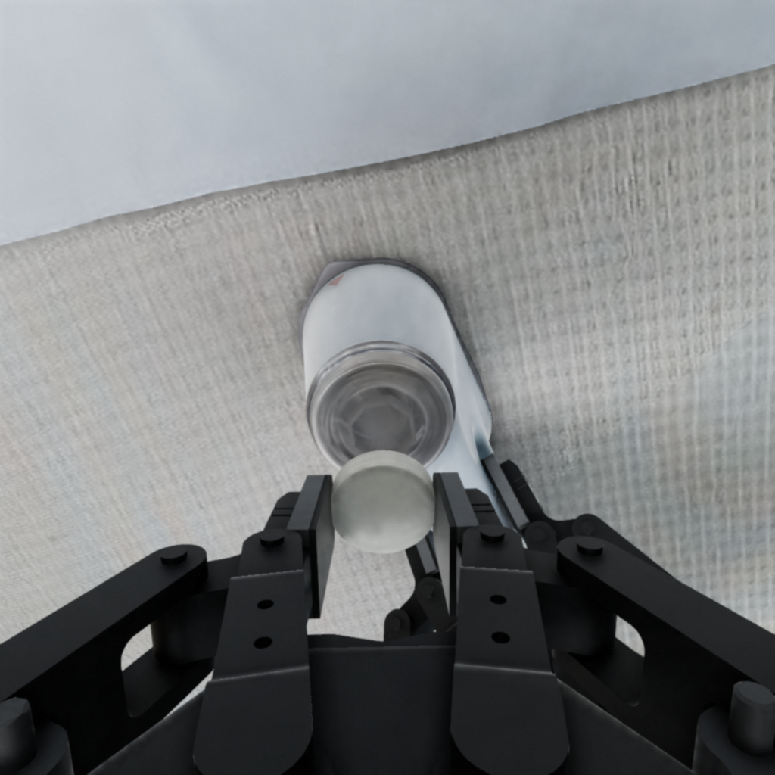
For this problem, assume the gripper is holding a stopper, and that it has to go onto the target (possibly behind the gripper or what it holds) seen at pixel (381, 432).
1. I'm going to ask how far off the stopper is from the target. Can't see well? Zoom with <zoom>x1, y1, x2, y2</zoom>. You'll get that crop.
<zoom>250, 300, 500, 550</zoom>
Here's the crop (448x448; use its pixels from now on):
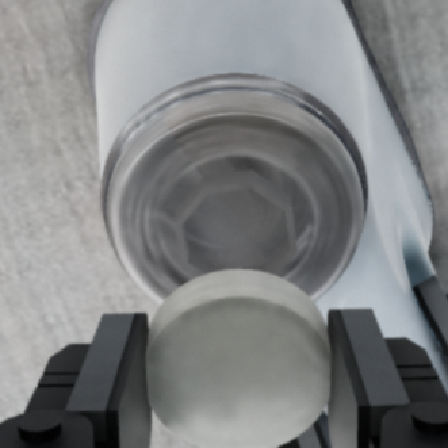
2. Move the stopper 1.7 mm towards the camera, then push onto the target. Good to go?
Yes. It's already straight, so go ahead.
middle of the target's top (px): (236, 237)
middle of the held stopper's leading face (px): (238, 349)
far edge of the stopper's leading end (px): (240, 423)
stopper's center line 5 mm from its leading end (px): (238, 367)
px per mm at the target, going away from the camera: 4.5
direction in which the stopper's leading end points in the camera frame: [-0.02, -0.40, 0.92]
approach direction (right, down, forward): [-0.03, -0.41, 0.91]
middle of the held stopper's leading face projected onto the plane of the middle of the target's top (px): (234, 245)
